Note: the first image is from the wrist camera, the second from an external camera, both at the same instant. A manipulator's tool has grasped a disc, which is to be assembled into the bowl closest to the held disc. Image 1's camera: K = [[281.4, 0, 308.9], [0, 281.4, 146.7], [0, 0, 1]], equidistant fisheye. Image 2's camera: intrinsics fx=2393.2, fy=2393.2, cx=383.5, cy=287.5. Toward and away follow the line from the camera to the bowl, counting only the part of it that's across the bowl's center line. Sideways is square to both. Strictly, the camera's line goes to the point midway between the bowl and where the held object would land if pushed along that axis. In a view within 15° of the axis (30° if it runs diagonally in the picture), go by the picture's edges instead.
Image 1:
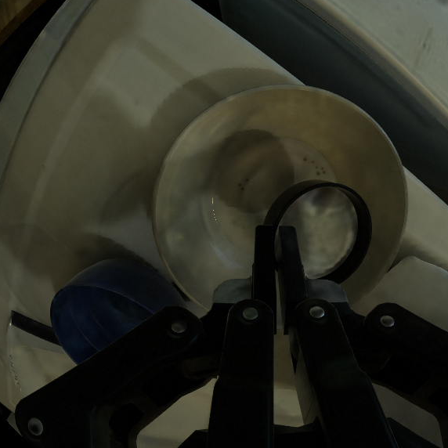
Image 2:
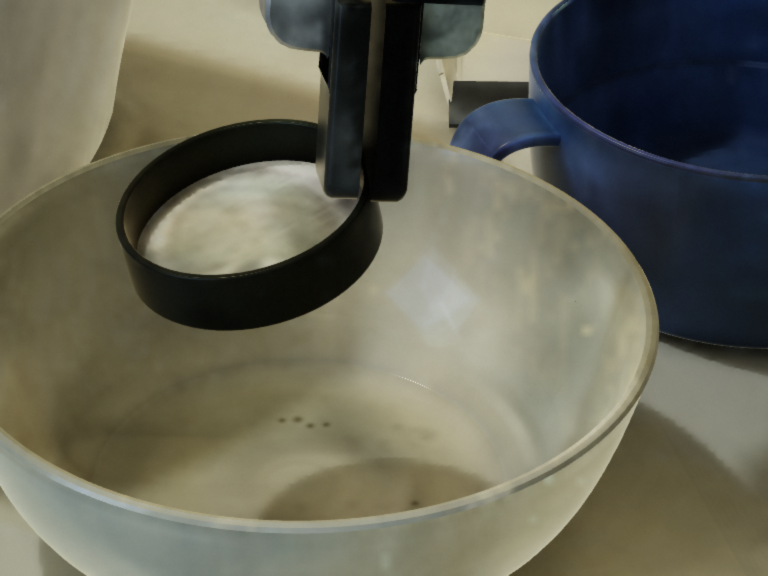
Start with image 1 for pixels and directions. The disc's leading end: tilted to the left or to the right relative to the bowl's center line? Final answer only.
left

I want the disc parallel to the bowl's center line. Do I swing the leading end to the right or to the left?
right

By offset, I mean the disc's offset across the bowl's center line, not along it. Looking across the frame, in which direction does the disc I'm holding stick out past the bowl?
To the right.

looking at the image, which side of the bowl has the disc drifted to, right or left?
right
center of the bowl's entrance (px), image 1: [289, 226]
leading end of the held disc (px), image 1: [312, 231]
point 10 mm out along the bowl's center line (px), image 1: [293, 233]
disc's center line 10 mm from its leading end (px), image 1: [323, 238]
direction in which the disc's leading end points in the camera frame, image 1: [-0.44, -0.01, 0.90]
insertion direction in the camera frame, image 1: [-0.24, -0.08, 0.97]
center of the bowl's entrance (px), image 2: [299, 302]
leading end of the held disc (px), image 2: [257, 248]
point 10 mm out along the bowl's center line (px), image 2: [300, 259]
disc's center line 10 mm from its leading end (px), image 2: [246, 207]
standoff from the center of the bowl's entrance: 14.0 mm
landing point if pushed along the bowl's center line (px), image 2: [257, 309]
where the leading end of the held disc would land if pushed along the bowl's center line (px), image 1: [305, 222]
